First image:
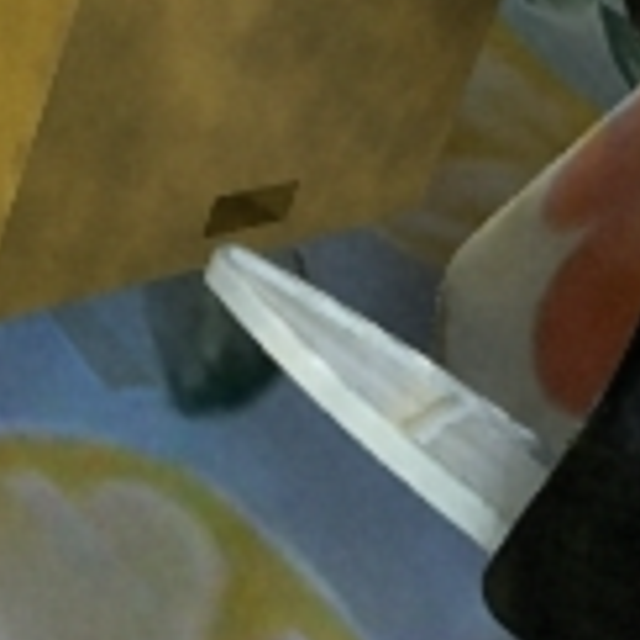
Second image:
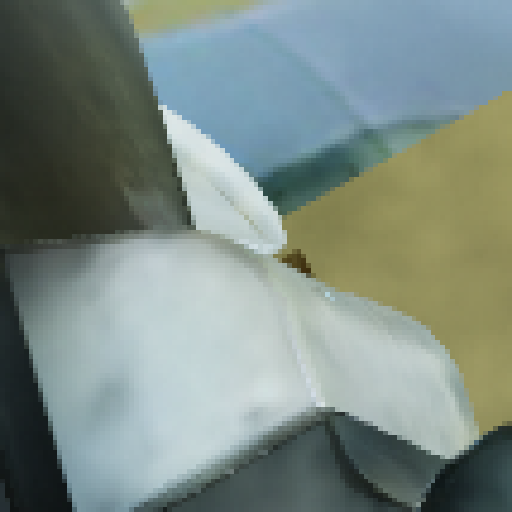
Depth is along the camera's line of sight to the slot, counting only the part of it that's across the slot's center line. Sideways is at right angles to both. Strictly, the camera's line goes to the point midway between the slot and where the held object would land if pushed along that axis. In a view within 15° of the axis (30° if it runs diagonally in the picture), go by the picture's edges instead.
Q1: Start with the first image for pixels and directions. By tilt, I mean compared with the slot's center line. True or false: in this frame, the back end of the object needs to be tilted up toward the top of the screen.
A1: True

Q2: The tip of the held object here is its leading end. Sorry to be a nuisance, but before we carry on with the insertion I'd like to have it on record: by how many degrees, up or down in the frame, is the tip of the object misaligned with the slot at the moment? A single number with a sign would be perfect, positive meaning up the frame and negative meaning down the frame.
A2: +2°

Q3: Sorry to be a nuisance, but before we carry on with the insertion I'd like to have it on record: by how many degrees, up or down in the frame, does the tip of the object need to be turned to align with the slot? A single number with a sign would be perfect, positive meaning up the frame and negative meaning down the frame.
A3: -2°

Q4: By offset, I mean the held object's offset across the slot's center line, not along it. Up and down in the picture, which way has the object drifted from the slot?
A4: Down

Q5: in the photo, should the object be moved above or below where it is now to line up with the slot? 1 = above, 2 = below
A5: 1

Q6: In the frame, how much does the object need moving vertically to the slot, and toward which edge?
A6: 4.8 mm, toward the top edge

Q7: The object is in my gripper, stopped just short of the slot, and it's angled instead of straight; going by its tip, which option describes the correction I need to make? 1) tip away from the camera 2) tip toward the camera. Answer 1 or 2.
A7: 1

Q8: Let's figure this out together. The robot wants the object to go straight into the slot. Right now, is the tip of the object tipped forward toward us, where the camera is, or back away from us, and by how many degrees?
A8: Forward toward us, 5 degrees.

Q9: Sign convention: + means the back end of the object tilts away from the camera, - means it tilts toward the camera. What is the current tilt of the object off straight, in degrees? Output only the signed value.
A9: +5

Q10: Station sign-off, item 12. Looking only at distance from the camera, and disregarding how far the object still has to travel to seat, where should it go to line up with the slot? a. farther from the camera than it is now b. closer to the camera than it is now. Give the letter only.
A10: a

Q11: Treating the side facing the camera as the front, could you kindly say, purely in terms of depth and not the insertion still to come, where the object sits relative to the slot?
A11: In front of it

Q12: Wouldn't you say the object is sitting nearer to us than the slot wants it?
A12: Yes
